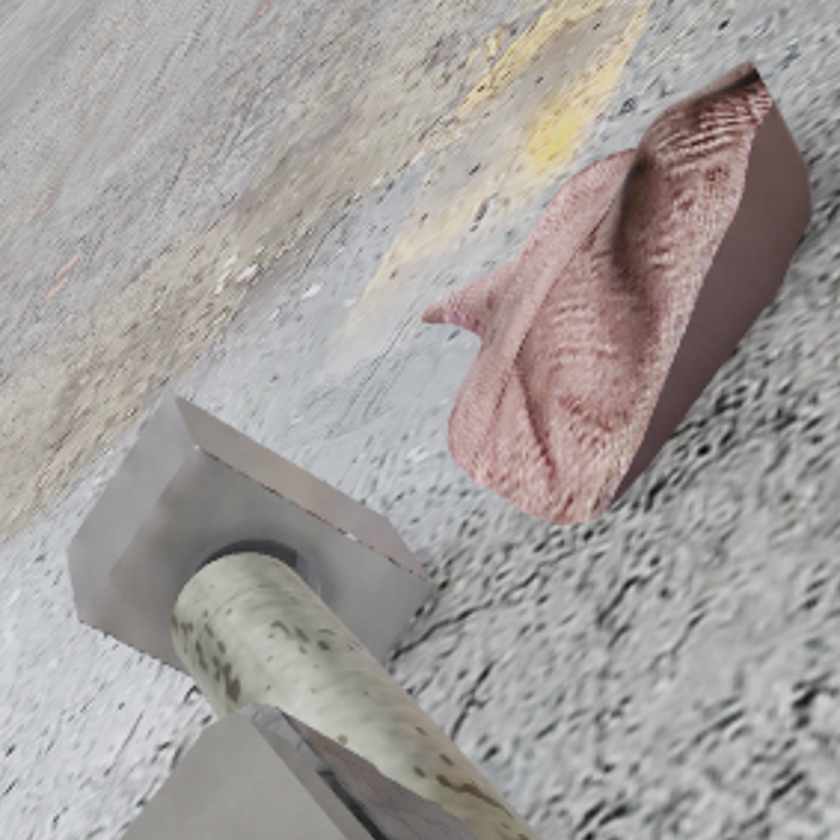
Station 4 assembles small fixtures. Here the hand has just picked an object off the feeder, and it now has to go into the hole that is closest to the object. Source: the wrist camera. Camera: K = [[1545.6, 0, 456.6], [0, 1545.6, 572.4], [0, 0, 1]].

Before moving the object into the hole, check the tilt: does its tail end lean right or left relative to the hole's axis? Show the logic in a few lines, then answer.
Leading end at (241, 620)
50 mm back along its center line: (308, 706)
If it were straight, that would be at (281, 717)
The difference has a component of 29.4 px right
At about 4.84 px/mm, that's 29.4 / 4.84 = 6.1 mm
Its tail end leans asin(6.1 / 50) = 7° that way, so its leading end points left
Final answer: right

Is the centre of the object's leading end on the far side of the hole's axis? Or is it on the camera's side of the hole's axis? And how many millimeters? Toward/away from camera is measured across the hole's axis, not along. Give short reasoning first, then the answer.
Leading end at (241, 620), hole at (253, 603)
Gap along the axis ≈ 25.4 mm
Pushed straight in, it lands at (225, 579)
Its miss has a component of 32.8 px towards the camera
Scale that way ≈ 3.59 px/mm
Offset = 32.8 / 3.59 = 9.1 mm
Final answer: 9.1 mm to the camera's side

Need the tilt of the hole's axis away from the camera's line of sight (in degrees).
26

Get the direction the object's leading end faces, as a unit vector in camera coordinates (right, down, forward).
[-0.40, -0.33, 0.85]
